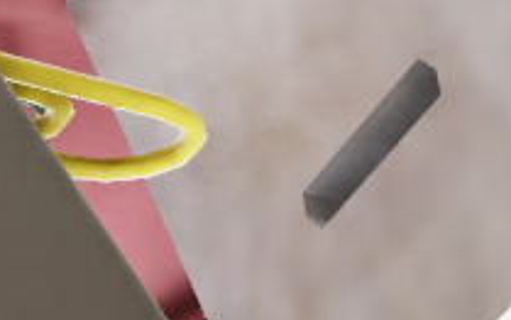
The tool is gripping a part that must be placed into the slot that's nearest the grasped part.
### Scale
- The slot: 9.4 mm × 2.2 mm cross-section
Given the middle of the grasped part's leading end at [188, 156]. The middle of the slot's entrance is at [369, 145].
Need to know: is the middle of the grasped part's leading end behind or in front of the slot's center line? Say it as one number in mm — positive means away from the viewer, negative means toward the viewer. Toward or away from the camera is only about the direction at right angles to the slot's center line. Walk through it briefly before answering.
Leading end at [188, 156], slot at [369, 145]
Gap along the axis ≈ 4.2 mm
Pushed straight in, it lands at [259, 172]
Its miss has a component of 101.8 px away from the viewer
Scale that way ≈ 15.54 px/mm
Offset = 101.8 / 15.54 = 6.6 mm
Final answer: +6.6
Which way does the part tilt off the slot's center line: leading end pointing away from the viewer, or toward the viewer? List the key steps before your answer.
If it were straight, the part would be seen about 51° from end-on
It's seen about 53° from end-on
Its back end leans 53 - 51 = 2° away from the viewer, so its leading end points toward the viewer
Final answer: Toward
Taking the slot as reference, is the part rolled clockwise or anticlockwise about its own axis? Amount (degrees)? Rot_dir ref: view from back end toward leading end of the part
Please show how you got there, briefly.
Across its leading end, its midline runs from [187, 145] to [189, 167]
Matched to the slot, that would run from [184, 147] to [192, 164]
So it's rolled about 23° clockwise
Final answer: Clockwise, 23°
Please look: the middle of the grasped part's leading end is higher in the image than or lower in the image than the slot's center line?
Lower
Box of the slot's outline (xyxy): [303, 60, 440, 226]
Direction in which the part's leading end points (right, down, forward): [0.86, 0.27, 0.43]
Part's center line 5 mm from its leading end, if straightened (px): [99, 135]
